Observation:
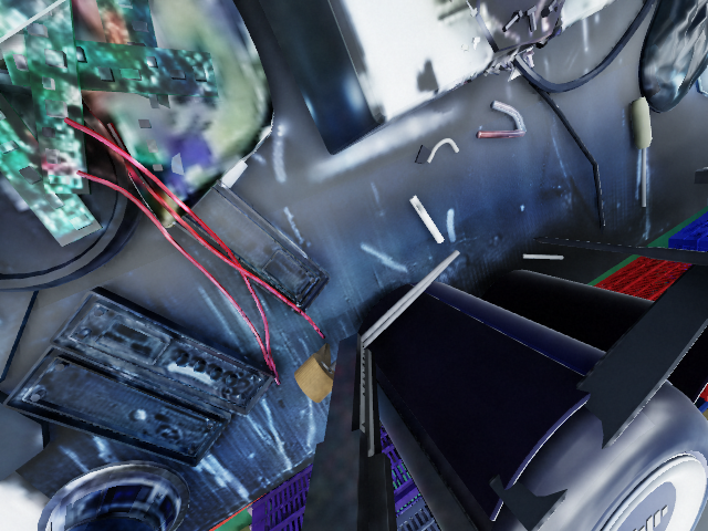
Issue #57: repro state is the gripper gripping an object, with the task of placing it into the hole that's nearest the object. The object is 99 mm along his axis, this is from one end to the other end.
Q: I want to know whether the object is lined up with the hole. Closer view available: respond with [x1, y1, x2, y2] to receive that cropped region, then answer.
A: [280, 310, 400, 430]
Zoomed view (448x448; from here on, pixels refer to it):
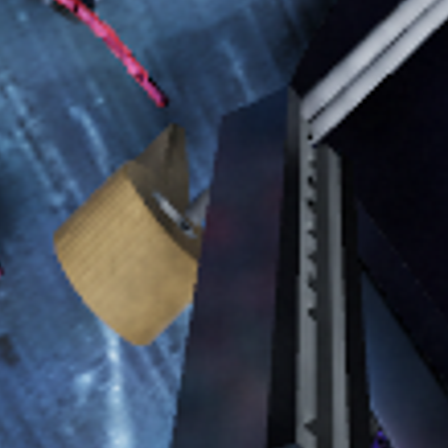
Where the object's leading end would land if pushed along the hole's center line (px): (192, 230)
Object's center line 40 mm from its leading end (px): (386, 45)
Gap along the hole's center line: 1.4 mm
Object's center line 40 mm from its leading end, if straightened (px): (383, 41)
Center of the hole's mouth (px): (174, 215)
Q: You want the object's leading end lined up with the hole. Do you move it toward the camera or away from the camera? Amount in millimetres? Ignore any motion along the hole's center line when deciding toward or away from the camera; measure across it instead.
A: Unclear from this view: probably between 7.0 mm toward and 5.0 mm away. A closer look or another angle would help.
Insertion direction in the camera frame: [-0.72, 0.68, -0.10]
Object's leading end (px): (198, 224)
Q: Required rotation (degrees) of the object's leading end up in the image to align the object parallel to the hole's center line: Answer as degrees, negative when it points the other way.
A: -1
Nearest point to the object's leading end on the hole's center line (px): (181, 208)
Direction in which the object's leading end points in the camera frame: [-0.73, 0.69, -0.02]
